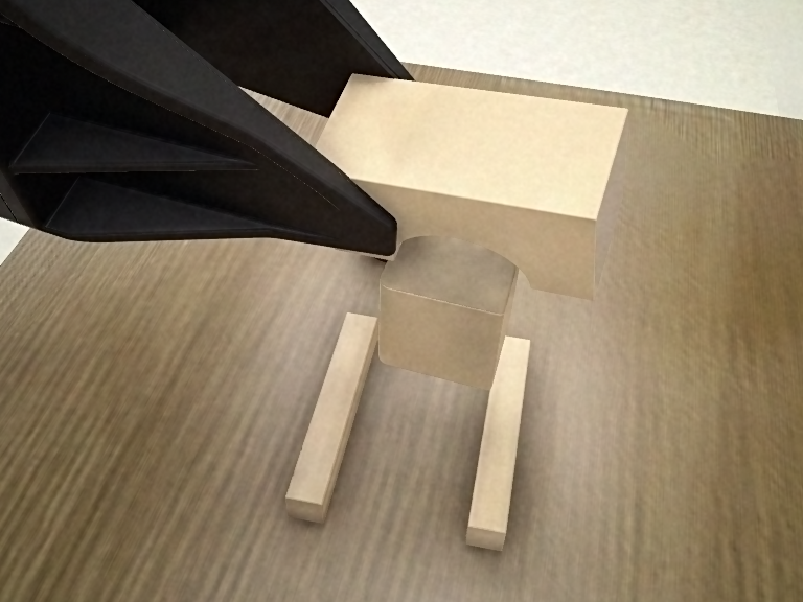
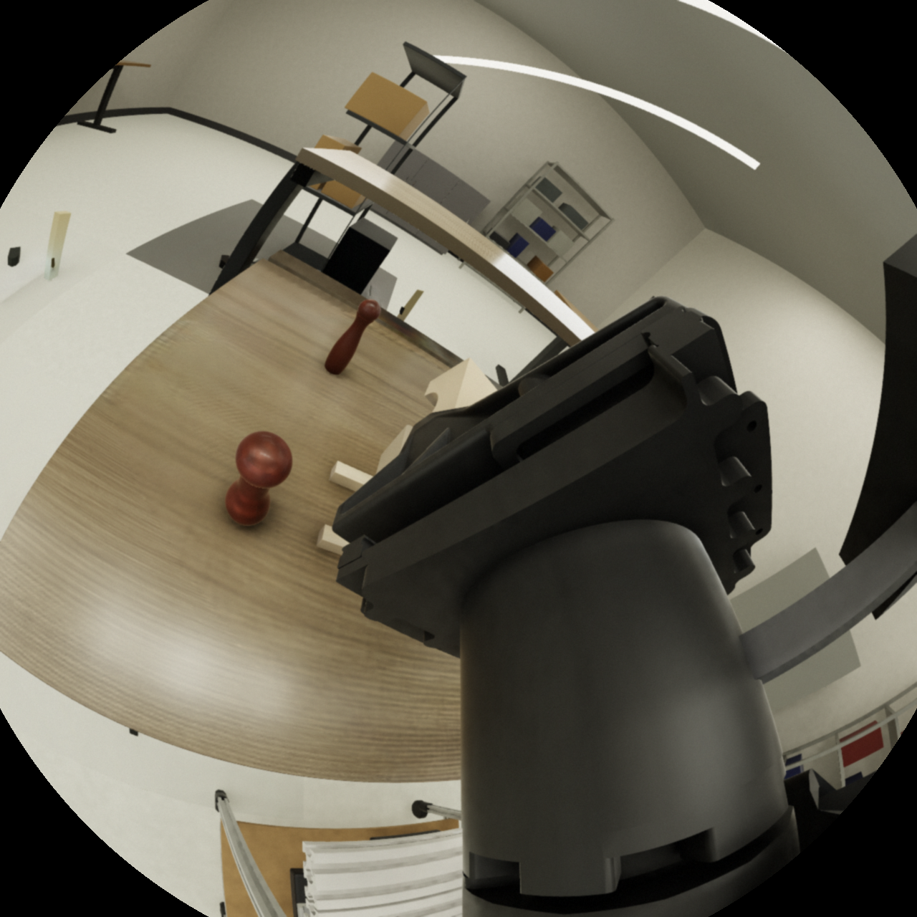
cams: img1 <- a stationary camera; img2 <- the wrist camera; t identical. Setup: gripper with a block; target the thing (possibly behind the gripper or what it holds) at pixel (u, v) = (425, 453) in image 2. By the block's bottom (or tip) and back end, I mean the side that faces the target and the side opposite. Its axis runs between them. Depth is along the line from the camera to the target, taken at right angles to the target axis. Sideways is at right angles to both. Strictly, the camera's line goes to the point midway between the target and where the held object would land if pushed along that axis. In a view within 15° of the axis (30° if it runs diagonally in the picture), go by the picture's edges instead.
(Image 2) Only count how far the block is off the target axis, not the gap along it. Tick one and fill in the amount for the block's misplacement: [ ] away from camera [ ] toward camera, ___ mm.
Away from camera, 3.0 mm
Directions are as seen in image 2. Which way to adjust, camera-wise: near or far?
Near.
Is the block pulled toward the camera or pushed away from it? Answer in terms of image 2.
pushed
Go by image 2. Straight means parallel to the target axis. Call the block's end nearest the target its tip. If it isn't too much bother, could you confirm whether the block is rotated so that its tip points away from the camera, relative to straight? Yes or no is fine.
Yes
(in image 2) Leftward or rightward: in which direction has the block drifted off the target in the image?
Leftward
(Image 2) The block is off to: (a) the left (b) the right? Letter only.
a
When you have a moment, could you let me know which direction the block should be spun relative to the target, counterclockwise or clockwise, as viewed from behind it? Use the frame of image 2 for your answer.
Counterclockwise
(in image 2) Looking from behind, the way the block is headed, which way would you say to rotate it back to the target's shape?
Counterclockwise.
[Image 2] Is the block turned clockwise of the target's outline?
Yes.
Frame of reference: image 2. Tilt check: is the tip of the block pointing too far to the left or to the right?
left
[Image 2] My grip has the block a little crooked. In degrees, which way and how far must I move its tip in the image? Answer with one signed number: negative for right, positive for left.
-15°
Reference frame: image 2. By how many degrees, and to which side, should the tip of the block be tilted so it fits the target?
15° to the right
